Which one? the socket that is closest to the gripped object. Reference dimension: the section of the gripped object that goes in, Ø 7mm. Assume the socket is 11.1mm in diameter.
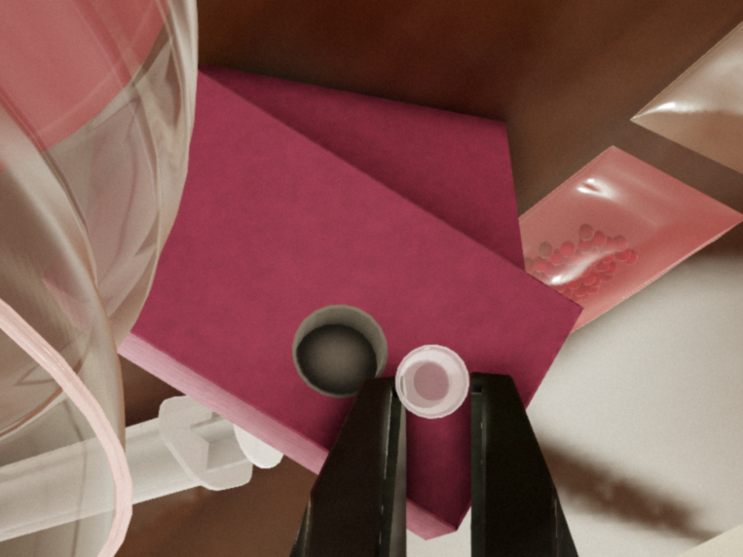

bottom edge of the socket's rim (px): (339, 394)
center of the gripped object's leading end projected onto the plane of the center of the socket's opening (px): (423, 386)

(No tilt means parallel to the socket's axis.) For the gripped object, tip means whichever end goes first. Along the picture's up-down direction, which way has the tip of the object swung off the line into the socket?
Upward

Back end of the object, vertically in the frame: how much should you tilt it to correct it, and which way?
9°, up
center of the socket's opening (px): (340, 350)
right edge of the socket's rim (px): (384, 352)
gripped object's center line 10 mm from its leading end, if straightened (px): (437, 369)
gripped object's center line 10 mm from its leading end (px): (430, 382)

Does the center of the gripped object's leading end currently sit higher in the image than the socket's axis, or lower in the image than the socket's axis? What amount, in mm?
lower, 4.3 mm
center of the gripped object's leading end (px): (425, 384)

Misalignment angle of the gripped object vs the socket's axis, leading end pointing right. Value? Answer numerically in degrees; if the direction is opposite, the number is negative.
5

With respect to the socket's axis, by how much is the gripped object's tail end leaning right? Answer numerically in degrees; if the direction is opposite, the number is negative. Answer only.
-5
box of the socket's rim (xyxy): [296, 308, 383, 393]
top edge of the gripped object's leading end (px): (425, 359)
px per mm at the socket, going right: 7.9

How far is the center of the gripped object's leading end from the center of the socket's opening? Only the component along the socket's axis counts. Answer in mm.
Unclear from nearly end-on: about 0 to 4 mm. A side view would help.
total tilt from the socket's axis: 10°
